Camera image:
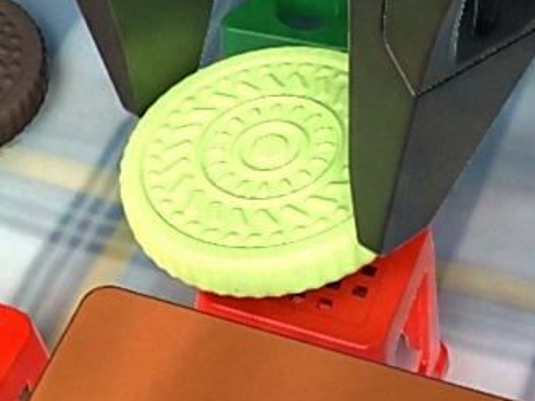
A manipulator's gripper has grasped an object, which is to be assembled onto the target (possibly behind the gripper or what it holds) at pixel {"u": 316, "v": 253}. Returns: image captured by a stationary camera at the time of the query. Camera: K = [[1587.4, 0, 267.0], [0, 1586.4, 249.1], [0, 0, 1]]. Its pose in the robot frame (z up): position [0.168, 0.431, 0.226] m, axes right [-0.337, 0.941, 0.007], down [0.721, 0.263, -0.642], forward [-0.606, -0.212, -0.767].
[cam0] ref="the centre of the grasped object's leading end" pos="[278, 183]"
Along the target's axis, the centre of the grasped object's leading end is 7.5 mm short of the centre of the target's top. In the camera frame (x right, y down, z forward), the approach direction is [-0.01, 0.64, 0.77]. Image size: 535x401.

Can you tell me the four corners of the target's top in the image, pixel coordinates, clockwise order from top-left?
[257, 161], [438, 209], [381, 356], [188, 300]
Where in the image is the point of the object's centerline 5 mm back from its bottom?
[272, 159]
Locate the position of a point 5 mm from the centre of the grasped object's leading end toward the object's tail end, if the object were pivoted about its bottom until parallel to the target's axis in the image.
[278, 159]
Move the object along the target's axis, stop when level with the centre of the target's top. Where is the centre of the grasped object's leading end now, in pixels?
[277, 217]
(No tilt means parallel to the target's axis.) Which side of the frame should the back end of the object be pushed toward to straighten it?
Right
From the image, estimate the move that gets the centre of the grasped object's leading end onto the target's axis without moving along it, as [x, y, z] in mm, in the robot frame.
[4.6, 7.7, 0.0]
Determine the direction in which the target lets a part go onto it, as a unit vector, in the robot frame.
[0.00, 0.00, -1.00]
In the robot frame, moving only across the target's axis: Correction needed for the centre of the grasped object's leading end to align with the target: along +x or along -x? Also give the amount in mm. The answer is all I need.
5 mm +x
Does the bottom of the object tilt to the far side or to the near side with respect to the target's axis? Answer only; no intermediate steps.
Near side
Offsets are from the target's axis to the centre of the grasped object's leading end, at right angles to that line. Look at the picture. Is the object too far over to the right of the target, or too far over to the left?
left
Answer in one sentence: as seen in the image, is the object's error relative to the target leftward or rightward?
Its error is leftward.
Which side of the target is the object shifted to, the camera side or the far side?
The far side, 7 mm.
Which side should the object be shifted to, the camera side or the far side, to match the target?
The camera side, 7 mm.
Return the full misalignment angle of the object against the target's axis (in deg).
10
